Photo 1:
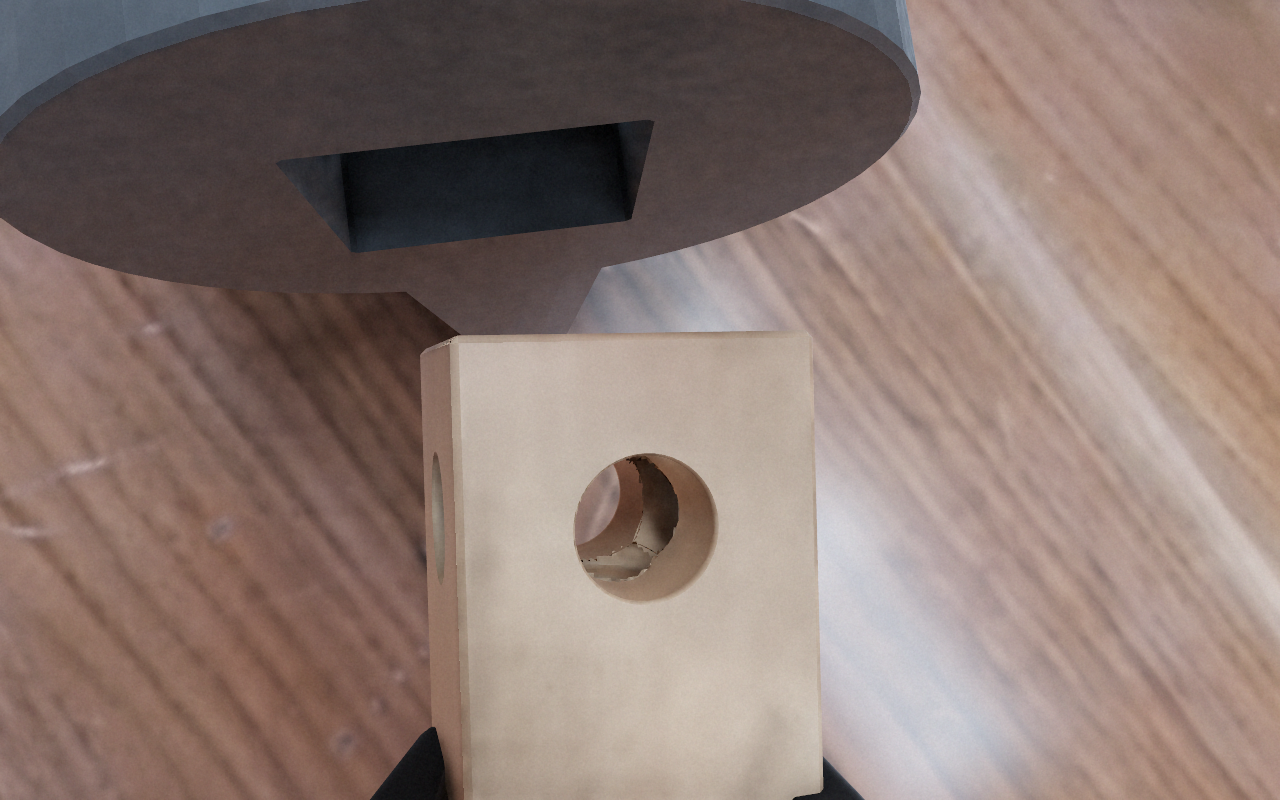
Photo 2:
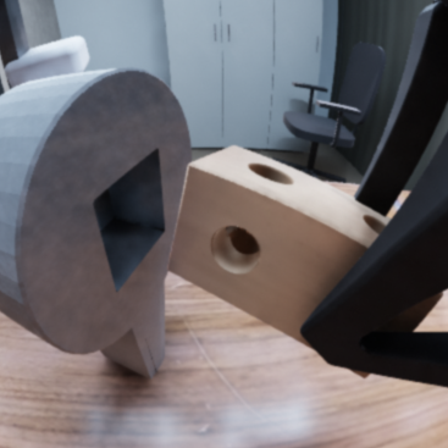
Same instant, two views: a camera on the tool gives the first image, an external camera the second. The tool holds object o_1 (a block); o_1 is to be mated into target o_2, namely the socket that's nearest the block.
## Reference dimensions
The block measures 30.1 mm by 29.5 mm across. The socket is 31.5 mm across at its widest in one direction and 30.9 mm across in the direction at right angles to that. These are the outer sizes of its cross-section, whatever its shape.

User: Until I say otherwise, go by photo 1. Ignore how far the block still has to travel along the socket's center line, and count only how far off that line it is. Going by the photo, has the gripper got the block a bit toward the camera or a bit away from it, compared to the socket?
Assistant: A bit toward the camera, 4 mm.
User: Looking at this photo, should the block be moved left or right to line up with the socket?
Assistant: It should be moved left.
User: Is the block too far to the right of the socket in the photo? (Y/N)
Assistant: Y
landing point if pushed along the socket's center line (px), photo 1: (572, 171)
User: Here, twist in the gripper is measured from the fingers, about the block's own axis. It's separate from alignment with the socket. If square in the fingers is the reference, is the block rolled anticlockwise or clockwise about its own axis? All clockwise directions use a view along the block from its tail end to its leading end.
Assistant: clockwise
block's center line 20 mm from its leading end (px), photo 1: (602, 558)
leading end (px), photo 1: (596, 340)
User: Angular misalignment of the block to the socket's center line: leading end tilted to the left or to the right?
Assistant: right
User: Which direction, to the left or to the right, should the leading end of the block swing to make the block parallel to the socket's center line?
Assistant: left
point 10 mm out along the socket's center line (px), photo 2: (169, 227)
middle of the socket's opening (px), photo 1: (482, 195)
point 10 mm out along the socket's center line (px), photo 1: (495, 297)
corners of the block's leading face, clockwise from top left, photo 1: (419, 349), (450, 335), (815, 329), (694, 344)
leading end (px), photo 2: (201, 203)
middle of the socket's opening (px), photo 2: (137, 219)
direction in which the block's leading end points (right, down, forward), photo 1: [-0.03, -1.00, -0.02]
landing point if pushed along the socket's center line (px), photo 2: (150, 191)
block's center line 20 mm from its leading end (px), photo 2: (269, 233)
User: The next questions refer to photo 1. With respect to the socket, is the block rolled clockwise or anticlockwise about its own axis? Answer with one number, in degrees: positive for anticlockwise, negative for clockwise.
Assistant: -11
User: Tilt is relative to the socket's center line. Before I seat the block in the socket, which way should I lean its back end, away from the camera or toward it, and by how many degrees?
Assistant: Toward the camera, by 7 degrees.
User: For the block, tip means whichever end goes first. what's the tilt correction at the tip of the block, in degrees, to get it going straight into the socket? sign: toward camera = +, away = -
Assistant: -7°
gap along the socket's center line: 16 mm
